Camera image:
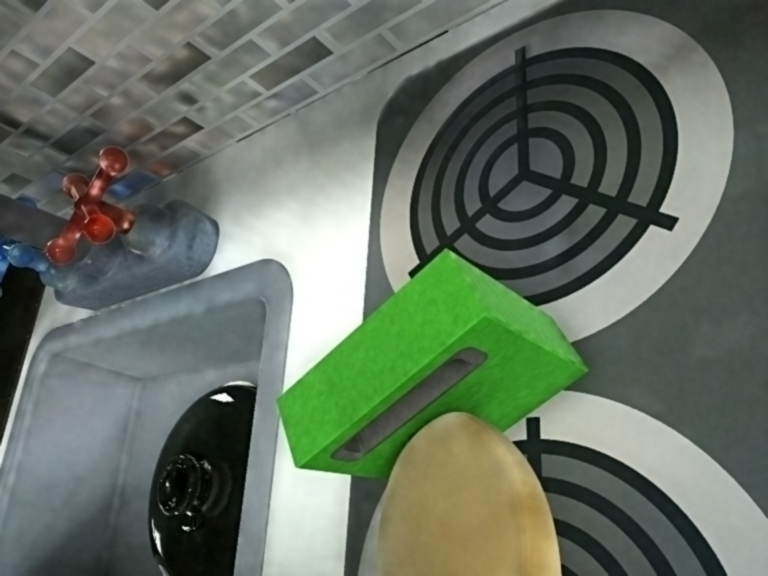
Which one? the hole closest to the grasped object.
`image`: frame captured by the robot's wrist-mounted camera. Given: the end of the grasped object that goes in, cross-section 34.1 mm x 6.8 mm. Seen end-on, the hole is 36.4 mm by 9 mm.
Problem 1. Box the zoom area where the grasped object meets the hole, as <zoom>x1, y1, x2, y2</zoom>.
<zoom>240, 206, 610, 576</zoom>
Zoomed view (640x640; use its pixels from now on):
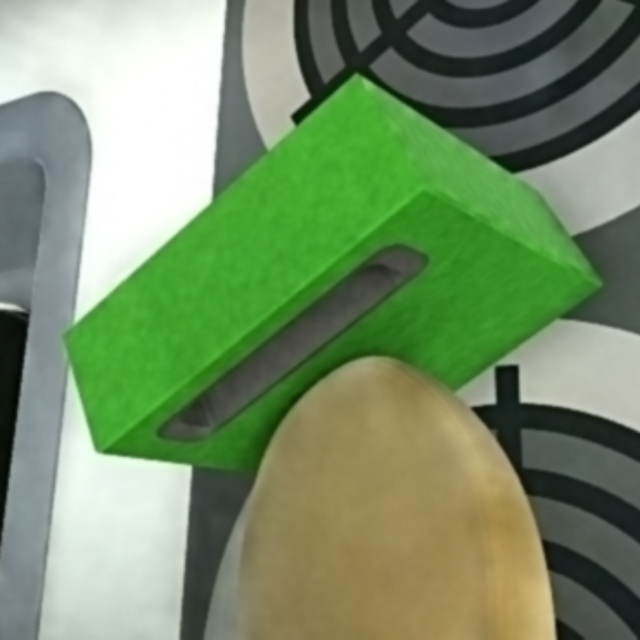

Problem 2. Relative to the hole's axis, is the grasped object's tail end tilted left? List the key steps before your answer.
Leading end at [328, 383]
30 mm back along its center line: [382, 596]
If it were straight, that would be at [426, 595]
The difference has a component of 40.9 px left
At about 8.43 px/mm, that's 40.9 / 8.43 = 4.9 mm
Its tail end leans asin(4.9 / 30) = 9° that way, so its leading end points right
Answer: yes

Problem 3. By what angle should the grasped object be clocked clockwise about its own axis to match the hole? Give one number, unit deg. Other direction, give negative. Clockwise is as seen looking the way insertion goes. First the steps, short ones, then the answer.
Across its leading end, its midline runs from [290, 413] to [368, 351]
Matched to the hole, that would run from [286, 411] to [372, 353]
So it's rolled about 7° counterclockwise
Answer: +7

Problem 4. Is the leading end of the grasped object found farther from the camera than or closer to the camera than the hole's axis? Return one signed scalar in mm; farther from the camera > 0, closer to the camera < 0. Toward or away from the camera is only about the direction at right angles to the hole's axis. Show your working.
Leading end at [328, 383], hole at [288, 350]
Gap along the axis ≈ 1.4 mm
Pushed straight in, it lands at [324, 374]
Its miss has a component of 37.1 px farther from the camera
Scale that way ≈ 3.25 px/mm
Offset = 37.1 / 3.25 = 11.4 mm
Answer: +11.4

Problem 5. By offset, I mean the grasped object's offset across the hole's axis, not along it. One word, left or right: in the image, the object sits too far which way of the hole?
right

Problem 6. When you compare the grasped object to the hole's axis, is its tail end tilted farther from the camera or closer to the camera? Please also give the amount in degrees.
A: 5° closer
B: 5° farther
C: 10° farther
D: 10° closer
D

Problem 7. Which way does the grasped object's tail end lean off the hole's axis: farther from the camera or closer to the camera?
closer

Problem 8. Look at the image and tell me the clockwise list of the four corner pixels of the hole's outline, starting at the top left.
[171, 421], [372, 259], [410, 276], [215, 429]

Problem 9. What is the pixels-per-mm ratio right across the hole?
7.7

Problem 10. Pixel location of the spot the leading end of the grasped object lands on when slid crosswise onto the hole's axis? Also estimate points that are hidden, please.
[292, 359]
